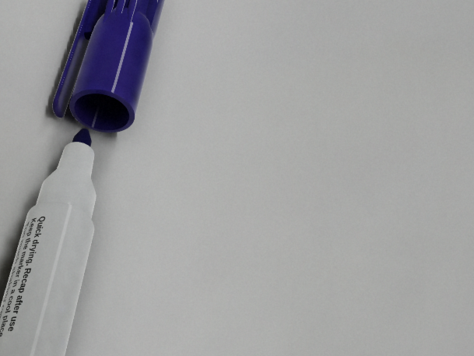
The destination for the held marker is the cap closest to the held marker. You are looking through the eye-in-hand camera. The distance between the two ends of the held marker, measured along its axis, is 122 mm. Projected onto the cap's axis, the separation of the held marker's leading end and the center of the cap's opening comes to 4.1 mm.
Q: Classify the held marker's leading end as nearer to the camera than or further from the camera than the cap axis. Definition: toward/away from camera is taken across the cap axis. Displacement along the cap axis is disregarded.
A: Further
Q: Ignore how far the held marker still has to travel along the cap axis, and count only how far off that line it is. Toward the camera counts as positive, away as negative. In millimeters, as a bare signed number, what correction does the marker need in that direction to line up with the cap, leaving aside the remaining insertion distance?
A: 2.5
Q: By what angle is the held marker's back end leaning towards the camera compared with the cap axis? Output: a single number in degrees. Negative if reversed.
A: 8.8
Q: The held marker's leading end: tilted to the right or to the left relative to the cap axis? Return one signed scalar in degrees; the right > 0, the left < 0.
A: -1.2
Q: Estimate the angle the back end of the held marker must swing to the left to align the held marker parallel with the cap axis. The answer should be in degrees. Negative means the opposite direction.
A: 1.2
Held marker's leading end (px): (85, 129)
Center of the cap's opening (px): (101, 112)
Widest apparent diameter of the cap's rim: 56 px
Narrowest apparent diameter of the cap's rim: 35 px
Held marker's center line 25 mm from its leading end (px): (63, 211)
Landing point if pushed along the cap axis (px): (89, 115)
